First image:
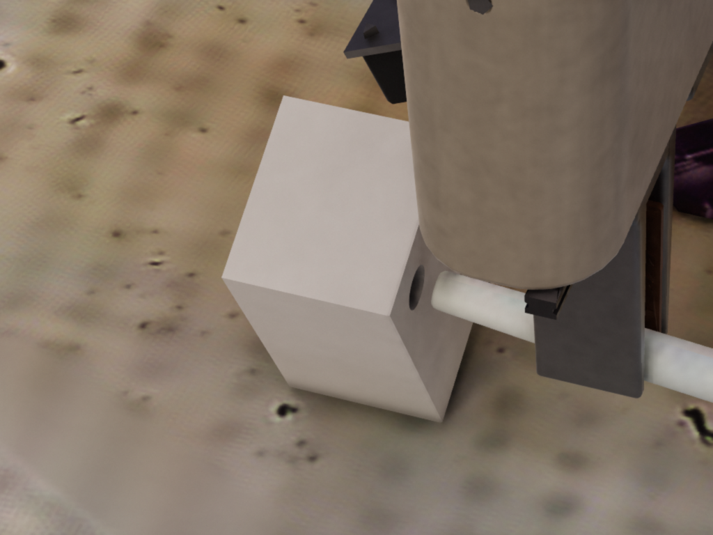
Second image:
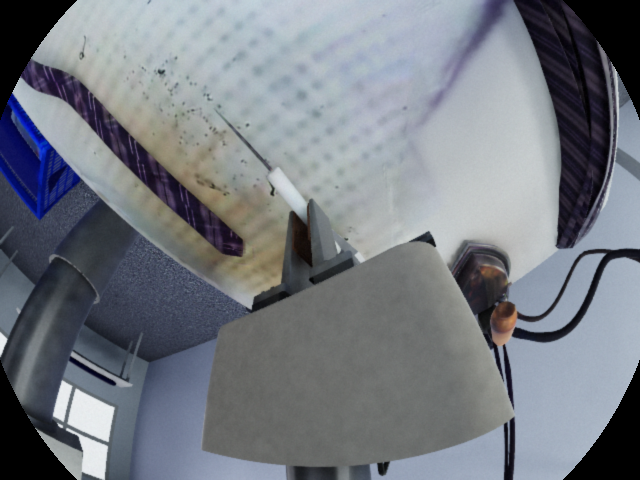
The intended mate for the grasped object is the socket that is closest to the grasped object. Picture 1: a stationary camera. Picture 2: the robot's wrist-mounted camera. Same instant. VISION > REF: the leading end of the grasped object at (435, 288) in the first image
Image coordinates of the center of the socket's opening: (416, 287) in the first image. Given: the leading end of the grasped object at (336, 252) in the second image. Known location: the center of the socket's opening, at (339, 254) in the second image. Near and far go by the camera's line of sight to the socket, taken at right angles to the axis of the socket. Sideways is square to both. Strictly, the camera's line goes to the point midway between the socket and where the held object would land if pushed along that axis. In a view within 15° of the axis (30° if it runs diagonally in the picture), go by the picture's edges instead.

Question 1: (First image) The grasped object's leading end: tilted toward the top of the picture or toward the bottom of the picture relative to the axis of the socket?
up

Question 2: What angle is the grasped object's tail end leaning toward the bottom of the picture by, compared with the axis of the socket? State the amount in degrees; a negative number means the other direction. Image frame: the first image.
4

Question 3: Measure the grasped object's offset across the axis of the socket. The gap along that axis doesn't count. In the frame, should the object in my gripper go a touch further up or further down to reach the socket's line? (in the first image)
down

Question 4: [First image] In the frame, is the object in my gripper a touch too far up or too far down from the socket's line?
up

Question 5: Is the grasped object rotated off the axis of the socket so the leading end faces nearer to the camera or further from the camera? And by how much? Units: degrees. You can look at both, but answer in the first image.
nearer, 5 degrees

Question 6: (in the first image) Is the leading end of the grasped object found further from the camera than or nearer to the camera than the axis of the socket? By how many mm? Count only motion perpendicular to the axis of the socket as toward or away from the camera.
nearer, 1.3 mm
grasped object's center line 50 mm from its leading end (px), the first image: (625, 346)
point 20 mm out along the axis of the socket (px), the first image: (492, 304)
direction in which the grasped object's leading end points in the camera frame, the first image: [-0.94, -0.29, 0.19]
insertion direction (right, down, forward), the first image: [-0.94, -0.21, 0.28]
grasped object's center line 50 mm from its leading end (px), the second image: (305, 213)
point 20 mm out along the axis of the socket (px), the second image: (328, 241)
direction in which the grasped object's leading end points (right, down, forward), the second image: [0.57, 0.68, 0.47]
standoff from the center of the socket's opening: 5.2 mm
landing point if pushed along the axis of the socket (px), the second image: (339, 255)
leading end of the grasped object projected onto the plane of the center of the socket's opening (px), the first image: (416, 283)
